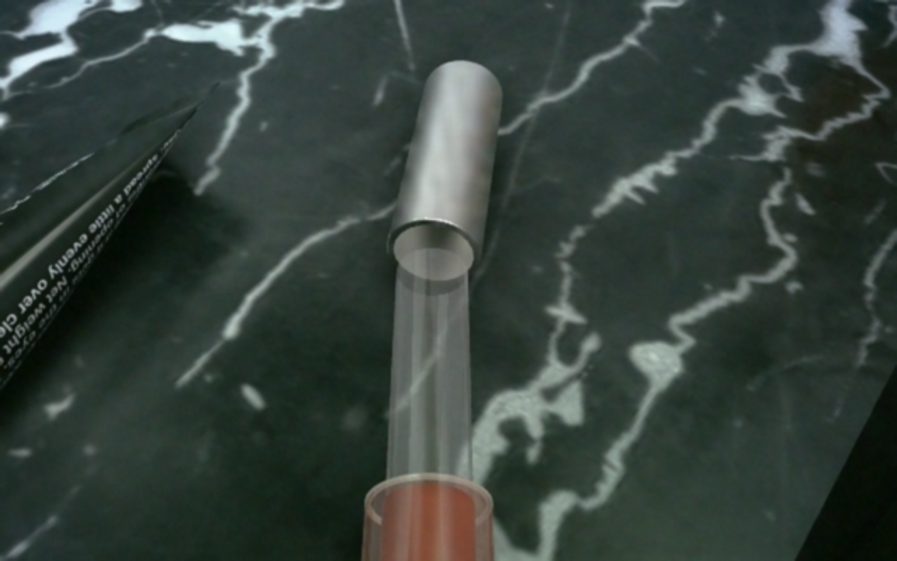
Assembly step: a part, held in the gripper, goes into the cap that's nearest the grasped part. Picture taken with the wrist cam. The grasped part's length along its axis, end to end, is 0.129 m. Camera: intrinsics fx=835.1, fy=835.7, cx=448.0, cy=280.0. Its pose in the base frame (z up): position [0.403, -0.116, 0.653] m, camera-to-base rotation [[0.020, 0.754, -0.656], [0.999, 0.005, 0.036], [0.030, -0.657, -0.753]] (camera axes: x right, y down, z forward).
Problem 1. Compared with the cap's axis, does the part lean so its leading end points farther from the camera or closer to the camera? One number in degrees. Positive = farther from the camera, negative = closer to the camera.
1.1
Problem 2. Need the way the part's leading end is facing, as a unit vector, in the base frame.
[-1.00, 0.02, 0.00]
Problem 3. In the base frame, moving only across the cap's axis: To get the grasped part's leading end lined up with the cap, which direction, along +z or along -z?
+z
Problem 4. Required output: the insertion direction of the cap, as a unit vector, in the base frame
[-0.99, 0.14, 0.00]
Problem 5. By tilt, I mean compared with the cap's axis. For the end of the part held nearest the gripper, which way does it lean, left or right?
right
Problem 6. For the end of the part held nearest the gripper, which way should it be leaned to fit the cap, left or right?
left
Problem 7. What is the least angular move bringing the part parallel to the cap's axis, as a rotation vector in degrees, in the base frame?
[0, 0, -7]
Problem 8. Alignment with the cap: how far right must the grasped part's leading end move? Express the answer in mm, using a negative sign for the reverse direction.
-0.3
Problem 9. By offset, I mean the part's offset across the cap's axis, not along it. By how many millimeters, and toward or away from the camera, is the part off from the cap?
2.1 mm away from the camera.
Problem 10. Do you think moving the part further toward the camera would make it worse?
No
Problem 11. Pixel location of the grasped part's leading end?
(432, 272)
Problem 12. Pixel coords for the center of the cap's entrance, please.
(433, 253)
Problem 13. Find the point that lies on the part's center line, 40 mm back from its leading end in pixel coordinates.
(428, 529)
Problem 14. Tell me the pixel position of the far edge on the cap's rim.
(428, 279)
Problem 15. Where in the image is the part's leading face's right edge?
(467, 275)
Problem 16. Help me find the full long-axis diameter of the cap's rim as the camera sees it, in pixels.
80 px
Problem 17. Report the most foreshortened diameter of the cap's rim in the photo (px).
54 px
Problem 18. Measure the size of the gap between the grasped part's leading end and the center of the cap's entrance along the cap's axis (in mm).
1.8 mm
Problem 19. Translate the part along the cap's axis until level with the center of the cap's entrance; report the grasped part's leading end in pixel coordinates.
(433, 263)
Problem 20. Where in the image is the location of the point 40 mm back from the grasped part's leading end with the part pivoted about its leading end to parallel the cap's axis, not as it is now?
(384, 527)
